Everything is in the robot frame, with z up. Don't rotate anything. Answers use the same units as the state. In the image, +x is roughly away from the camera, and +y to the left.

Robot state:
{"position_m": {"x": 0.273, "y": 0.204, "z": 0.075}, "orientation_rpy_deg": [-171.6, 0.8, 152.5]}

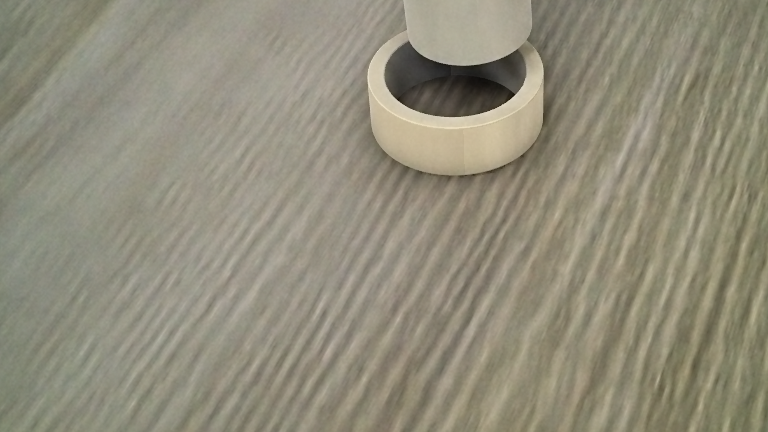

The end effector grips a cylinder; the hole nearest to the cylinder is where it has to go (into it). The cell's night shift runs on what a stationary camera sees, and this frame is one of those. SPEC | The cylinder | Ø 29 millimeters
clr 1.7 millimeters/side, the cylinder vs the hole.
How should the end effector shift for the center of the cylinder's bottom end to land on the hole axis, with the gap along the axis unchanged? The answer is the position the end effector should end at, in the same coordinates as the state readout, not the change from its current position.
{"x": 0.264, "y": 0.208, "z": 0.075}
